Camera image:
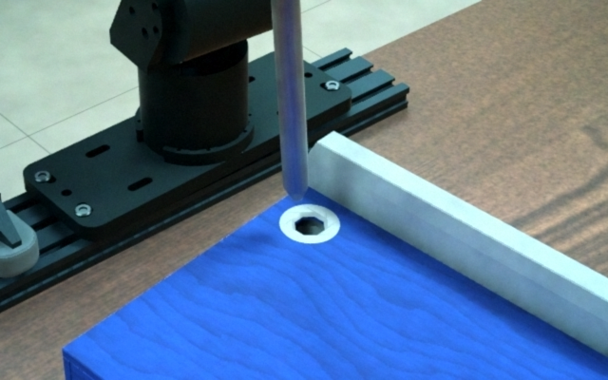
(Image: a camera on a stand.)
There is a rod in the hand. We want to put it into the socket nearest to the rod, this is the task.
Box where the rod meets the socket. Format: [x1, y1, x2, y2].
[210, 100, 370, 260]
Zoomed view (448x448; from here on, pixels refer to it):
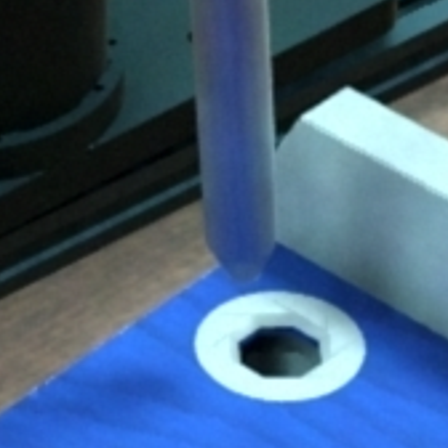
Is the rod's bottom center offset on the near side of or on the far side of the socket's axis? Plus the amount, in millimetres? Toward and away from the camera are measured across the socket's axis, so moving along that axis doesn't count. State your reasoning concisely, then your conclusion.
Bottom at (244, 274), socket at (280, 345)
Gap along the axis ≈ 11.8 mm
Pushed straight in, it lands at (240, 360)
Its miss has a component of 17.4 px to the near side
Scale that way ≈ 6.04 px/mm
Offset = 17.4 / 6.04 = 2.9 mm
So: Near side, 2.9 mm
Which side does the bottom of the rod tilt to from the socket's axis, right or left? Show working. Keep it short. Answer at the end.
Bottom at (244, 274)
30 mm back along its center line: (231, 52)
If it were straight, that would be at (255, 38)
The difference has a component of 22.6 px left
At about 10.19 px/mm, that's 22.6 / 10.19 = 2.2 mm
Its back end leans asin(2.2 / 30) = 4° that way, so its bottom points right
So: Right
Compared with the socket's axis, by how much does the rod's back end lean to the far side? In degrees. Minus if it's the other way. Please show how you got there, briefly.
If it were straight, the rod would be seen about 51° from end-on
It's seen about 47° from end-on
Its back end leans 51 - 47 = 4° to the near side, so its bottom points to the far side
So: -4
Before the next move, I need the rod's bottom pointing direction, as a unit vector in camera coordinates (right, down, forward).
[0.04, 0.73, 0.68]
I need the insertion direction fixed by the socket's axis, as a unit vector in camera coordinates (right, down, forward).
[-0.04, 0.78, 0.62]
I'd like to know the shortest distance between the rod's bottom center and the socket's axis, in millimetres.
5.0 mm
